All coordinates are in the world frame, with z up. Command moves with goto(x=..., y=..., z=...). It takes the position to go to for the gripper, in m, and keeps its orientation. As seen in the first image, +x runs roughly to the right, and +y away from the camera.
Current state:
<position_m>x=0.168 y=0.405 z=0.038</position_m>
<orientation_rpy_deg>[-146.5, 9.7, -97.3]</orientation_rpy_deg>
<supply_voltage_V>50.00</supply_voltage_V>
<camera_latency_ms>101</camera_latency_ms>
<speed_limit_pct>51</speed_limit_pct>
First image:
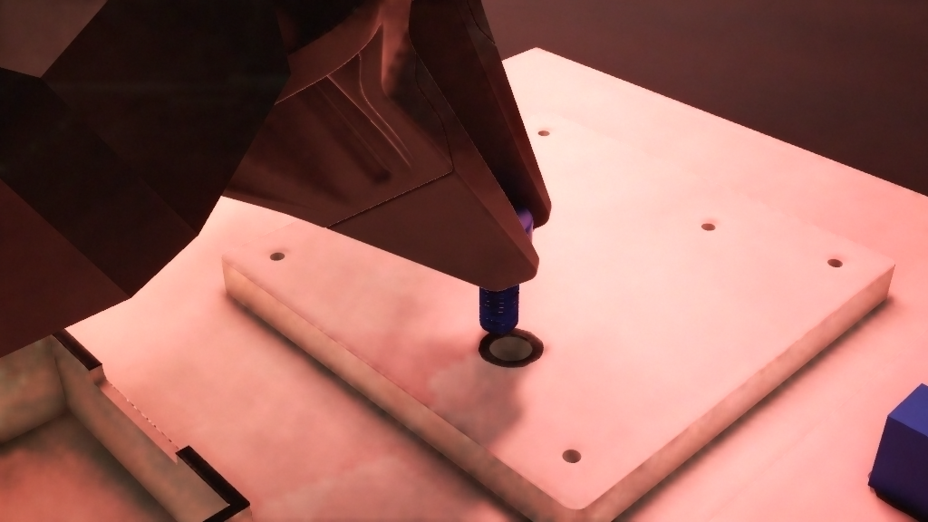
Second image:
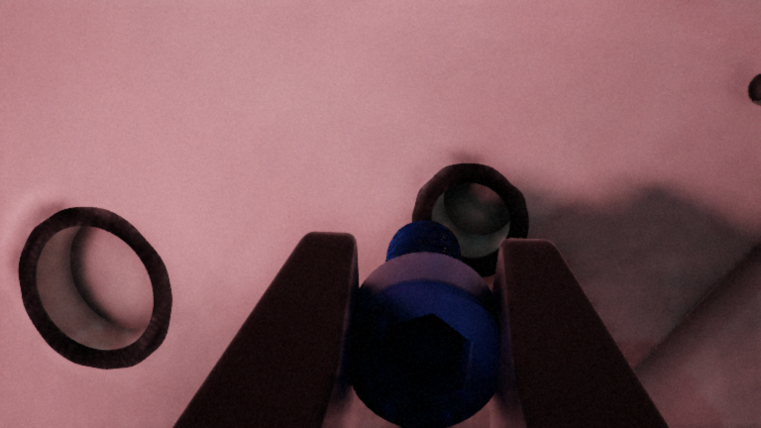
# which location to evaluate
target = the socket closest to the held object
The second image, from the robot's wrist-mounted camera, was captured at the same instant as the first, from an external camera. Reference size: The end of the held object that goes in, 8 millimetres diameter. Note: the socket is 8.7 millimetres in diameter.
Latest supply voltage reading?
50.00 V

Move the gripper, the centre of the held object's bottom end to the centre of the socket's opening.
goto(x=0.171, y=0.400, z=0.035)

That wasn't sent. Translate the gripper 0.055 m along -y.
goto(x=0.168, y=0.350, z=0.038)
